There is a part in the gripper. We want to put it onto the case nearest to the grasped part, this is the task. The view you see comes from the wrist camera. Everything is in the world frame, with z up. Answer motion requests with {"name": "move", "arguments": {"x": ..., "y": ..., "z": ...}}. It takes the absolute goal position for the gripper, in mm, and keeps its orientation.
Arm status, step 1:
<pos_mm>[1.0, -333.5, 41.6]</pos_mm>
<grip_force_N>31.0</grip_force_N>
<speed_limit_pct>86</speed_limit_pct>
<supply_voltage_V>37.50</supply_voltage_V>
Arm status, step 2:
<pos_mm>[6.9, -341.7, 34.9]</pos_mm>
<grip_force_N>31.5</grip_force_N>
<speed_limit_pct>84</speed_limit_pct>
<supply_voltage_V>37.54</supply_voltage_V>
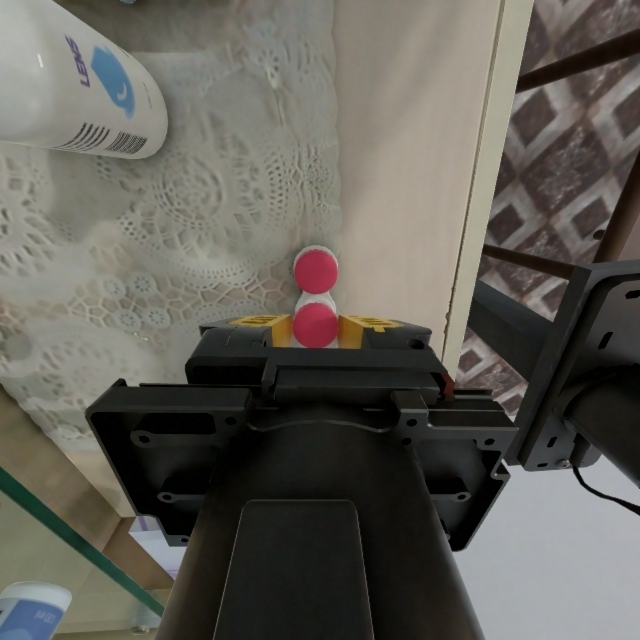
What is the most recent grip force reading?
31.5 N
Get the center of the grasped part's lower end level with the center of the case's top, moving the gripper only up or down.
{"name": "move", "arguments": {"x": 6.9, "y": -341.7, "z": 12.8}}
